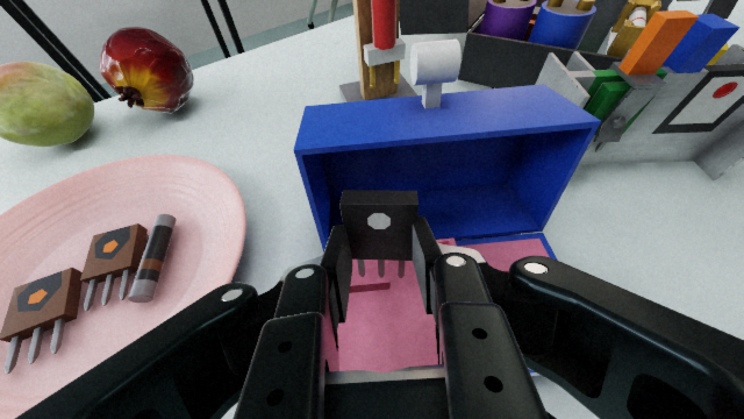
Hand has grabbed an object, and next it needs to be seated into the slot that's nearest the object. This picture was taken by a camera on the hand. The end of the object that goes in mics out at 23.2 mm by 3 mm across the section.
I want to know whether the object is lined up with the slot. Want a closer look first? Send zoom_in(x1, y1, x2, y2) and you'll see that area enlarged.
zoom_in(320, 170, 480, 330)
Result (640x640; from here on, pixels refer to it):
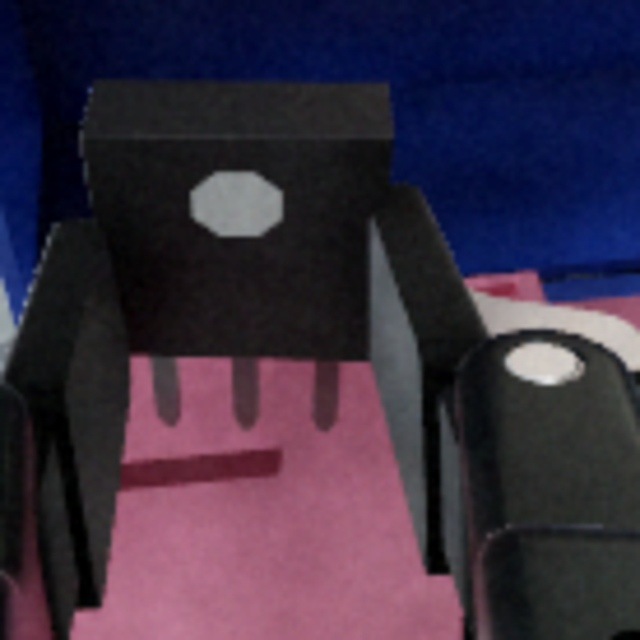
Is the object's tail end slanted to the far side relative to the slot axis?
Yes
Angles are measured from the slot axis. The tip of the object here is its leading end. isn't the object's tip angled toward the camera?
yes
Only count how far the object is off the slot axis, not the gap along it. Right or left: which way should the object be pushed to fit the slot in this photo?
It should be pushed to the left.
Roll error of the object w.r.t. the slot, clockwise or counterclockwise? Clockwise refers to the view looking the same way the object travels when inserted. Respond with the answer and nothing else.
Clockwise
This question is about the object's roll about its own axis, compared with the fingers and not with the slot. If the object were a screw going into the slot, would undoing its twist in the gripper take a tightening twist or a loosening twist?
It would take a loosening twist of 6 degrees.
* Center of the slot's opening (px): [194, 469]
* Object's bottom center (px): [247, 427]
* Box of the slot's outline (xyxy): [106, 446, 284, 492]
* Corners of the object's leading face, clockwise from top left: [165, 418], [330, 423], [330, 436], [164, 430]
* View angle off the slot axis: 21 deg
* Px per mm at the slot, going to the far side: 6.9
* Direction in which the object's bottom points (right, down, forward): [0.04, 0.75, 0.67]
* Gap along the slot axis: 13.0 mm
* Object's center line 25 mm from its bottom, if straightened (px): [242, 338]
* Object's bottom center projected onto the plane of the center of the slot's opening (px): [249, 464]
